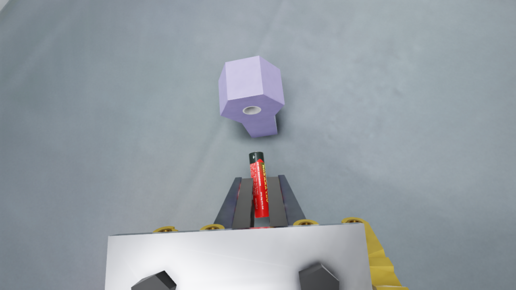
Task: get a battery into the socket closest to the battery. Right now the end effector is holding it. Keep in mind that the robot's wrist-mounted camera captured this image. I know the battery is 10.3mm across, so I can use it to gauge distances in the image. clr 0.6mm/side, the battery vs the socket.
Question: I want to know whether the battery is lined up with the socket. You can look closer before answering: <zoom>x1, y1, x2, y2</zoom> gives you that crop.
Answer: <zoom>170, 60, 310, 200</zoom>
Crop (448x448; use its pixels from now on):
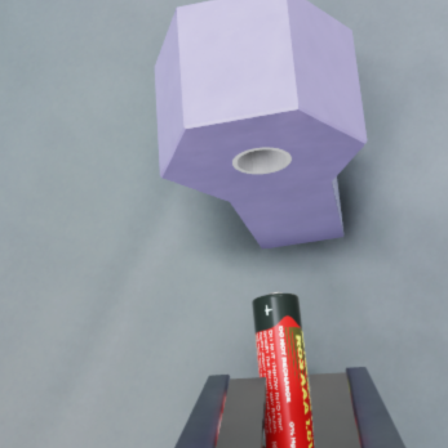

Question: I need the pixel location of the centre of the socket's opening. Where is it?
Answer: (261, 161)

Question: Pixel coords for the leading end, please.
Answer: (274, 293)

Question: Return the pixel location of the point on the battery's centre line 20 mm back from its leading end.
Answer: (284, 385)

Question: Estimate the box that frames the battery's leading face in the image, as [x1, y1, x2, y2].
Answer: [251, 287, 298, 299]

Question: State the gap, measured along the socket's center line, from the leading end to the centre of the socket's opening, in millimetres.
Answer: 32.2

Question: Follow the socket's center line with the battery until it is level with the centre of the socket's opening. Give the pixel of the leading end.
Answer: (262, 160)

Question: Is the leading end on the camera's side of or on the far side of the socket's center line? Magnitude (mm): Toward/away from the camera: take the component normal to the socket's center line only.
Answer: 0.4 mm to the camera's side

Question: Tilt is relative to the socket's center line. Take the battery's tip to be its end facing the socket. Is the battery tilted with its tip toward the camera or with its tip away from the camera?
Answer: It's tilted 5° with its tip toward the camera.

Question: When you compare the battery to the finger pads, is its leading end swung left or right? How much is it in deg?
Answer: 3 degrees left

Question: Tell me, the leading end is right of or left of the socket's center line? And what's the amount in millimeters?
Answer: 0.1 mm right
